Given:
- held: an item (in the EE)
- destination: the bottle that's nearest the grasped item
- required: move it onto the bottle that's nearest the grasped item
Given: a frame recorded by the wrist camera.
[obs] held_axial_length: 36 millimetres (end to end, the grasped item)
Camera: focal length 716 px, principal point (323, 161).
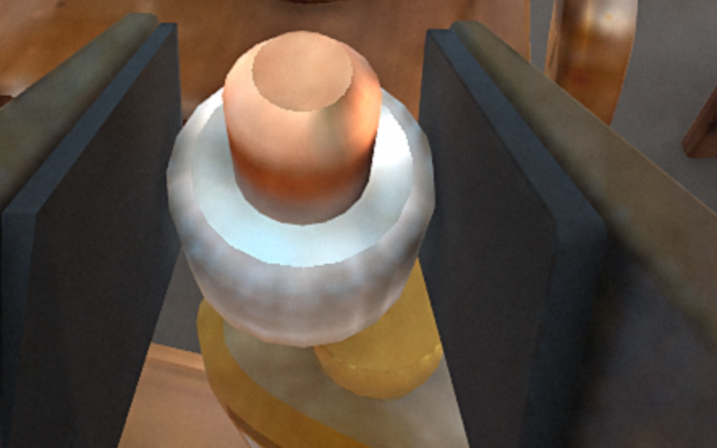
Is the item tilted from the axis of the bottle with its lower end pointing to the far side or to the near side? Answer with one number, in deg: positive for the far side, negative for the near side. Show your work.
If it were straight, the item would be seen about 29° from end-on
It's seen about 24° from end-on
Its top leans 29 - 24 = 5° to the near side, so its lower end points to the far side
Answer: 5

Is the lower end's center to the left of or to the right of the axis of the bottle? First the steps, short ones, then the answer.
Lower end at (302, 233), bottle at (378, 297)
Gap along the axis ≈ 28.7 mm
Pushed straight on, it lands at (317, 315)
Its miss has a component of 62.6 px left
Scale that way ≈ 5.91 px/mm
Offset = 62.6 / 5.91 = 10.6 mm
Answer: left

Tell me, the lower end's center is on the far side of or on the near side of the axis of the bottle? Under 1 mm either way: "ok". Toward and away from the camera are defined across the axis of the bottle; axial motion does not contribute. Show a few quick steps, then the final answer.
Lower end at (302, 233), bottle at (378, 297)
Gap along the axis ≈ 28.7 mm
Pushed straight on, it lands at (317, 315)
Its miss has a component of 12.8 px to the near side
Scale that way ≈ 5.54 px/mm
Offset = 12.8 / 5.54 = 2.3 mm
Answer: near side

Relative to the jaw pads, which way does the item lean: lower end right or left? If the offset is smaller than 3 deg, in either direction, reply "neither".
neither

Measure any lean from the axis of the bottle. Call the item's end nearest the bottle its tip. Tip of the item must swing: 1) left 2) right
2

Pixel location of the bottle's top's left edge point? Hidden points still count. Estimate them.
(305, 304)

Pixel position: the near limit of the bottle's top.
(387, 370)

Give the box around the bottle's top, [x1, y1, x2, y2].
[305, 233, 452, 370]

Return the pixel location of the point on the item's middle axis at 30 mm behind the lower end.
(302, 107)

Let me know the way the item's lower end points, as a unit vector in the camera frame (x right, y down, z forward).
[-0.03, 0.50, 0.86]

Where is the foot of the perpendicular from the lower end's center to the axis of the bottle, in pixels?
(378, 212)
